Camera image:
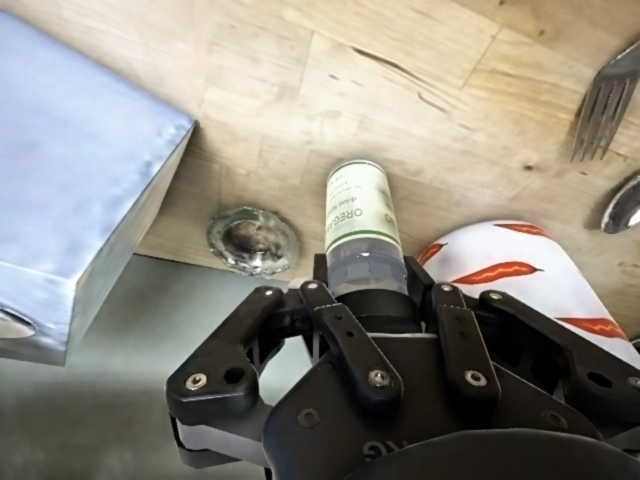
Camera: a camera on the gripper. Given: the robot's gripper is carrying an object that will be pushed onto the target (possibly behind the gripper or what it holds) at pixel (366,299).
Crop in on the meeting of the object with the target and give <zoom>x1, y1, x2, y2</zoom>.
<zoom>280, 240, 430, 390</zoom>
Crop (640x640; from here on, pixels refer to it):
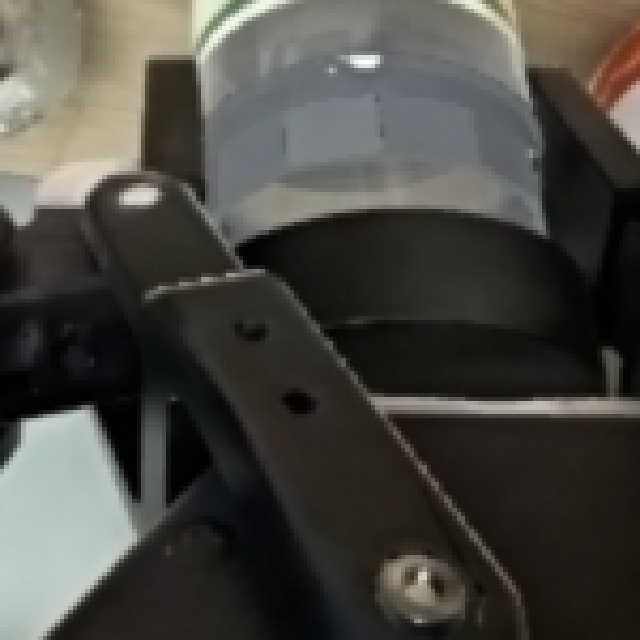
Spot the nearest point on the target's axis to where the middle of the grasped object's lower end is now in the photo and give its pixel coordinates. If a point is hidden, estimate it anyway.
[375, 299]
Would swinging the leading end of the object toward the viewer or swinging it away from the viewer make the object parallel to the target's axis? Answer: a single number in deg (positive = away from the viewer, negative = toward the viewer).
0.7
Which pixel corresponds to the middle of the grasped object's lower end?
[379, 312]
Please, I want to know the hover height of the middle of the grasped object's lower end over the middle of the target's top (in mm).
6.7
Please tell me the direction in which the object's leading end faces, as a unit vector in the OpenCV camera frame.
[0.00, -0.75, 0.66]
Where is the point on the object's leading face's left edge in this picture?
[181, 329]
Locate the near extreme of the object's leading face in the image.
[368, 207]
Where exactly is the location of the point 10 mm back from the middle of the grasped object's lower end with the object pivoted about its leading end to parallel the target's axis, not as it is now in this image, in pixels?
[388, 389]
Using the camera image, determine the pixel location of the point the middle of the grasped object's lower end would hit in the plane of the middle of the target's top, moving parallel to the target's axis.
[374, 265]
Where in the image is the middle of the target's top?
[370, 252]
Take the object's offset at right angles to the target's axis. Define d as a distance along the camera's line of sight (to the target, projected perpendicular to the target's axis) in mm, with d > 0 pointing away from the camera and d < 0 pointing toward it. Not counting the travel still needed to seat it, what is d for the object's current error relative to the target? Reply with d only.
3.5
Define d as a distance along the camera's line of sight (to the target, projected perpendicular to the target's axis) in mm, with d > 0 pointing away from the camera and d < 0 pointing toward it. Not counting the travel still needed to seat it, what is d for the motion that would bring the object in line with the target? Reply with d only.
-3.5
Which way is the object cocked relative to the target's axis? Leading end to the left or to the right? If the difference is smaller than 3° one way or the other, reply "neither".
neither
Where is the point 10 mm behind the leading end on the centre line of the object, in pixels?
[389, 389]
